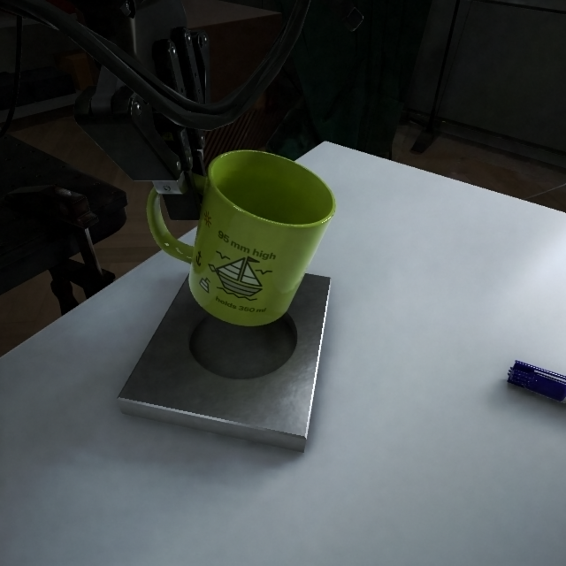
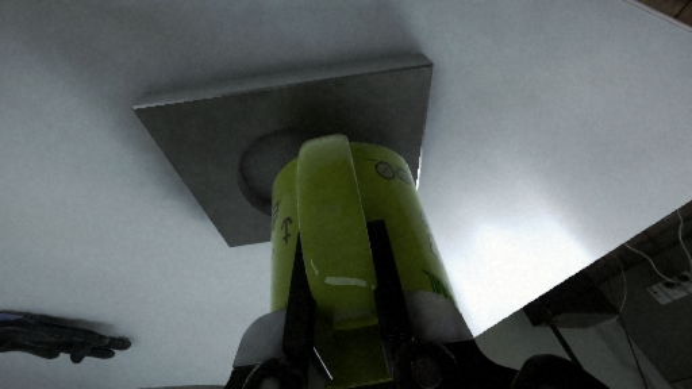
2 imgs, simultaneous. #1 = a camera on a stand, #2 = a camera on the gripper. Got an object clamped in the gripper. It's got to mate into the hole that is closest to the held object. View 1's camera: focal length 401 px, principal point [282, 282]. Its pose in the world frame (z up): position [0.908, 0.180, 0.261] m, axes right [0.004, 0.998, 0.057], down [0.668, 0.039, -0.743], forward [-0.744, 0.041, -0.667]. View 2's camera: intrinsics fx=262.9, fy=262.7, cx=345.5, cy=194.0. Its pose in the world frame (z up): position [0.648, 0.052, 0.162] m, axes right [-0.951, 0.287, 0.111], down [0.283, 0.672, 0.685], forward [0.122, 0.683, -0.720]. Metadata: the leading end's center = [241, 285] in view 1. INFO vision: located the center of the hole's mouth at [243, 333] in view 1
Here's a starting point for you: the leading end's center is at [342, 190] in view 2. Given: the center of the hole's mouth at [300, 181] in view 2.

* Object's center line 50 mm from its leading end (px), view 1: [256, 237]
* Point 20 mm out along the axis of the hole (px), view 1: [243, 315]
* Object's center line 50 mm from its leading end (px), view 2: [355, 270]
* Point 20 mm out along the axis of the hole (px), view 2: [300, 201]
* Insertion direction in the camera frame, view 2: [-0.11, -0.68, 0.72]
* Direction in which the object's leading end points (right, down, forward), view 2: [-0.14, -0.83, 0.54]
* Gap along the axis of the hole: 24 mm
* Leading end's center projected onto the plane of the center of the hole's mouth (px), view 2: [339, 166]
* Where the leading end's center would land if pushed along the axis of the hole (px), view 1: [241, 306]

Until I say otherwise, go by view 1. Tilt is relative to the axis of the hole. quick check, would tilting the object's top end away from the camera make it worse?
no

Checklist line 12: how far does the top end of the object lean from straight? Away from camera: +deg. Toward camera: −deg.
-3°

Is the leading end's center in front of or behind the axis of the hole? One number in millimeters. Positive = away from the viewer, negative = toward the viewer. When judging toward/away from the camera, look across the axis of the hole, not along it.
+30

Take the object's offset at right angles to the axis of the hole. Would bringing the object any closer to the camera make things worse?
No
